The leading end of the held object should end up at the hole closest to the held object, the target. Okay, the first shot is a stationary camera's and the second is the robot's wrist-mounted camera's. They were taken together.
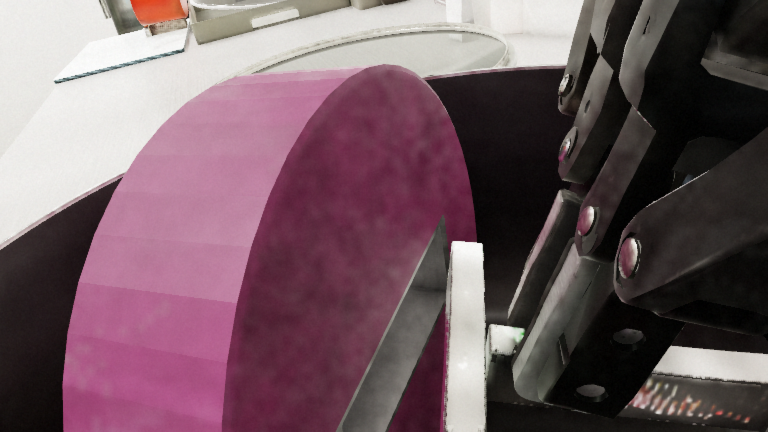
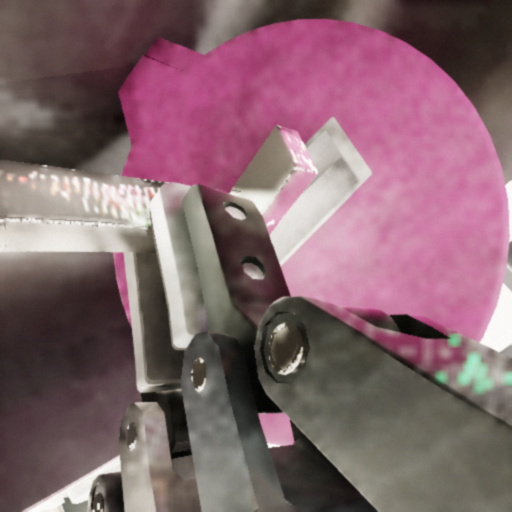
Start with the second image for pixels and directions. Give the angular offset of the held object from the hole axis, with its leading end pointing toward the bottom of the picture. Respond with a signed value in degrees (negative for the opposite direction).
-2
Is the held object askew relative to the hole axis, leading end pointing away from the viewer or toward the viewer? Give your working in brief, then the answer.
Leading end at (250,234)
50 mm back along its center line: (57,224)
If it were straight, that would be at (111,222)
The difference has a component of 68.4 px away from the viewer
At about 3.9 px/mm, that's 68.4 / 3.9 = 17.5 mm
Its back end leans asin(17.5 / 50) = 20° that way, so its leading end points toward the viewer
Answer: toward
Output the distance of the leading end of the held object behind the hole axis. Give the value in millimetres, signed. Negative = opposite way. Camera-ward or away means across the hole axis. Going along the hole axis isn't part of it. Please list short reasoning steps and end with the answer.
The second image: leading end at (250,234), hole at (266,234)
The first image: leading end at (444,345), hole at (404,340)
Let g be the gap along the axis, d the offset away from the second image's camera, and s the offset downward in the second image
s ≈ 0.2 mm
In the second image it looks 4.4 mm out along the axis: 0.44 g + 0.9 d = 4.4
In the first image it looks 8.9 mm out along the axis: 0.93 g + 0.37 d - 0.01 s = 8.9
Solving: g = 9.5 mm, d = 0.3 mm
Answer: 0.3
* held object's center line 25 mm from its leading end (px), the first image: (558,356)
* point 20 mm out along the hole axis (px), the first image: (490,352)
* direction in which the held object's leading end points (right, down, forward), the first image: [-0.99, -0.09, 0.08]
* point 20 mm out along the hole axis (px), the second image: (231,231)
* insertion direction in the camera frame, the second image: [0.45, 0.00, 0.89]
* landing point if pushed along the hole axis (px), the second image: (265,235)
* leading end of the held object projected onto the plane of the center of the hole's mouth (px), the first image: (404,339)
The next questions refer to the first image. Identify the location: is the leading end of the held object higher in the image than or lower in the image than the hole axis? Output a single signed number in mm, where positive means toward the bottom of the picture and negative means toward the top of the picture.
-0.2
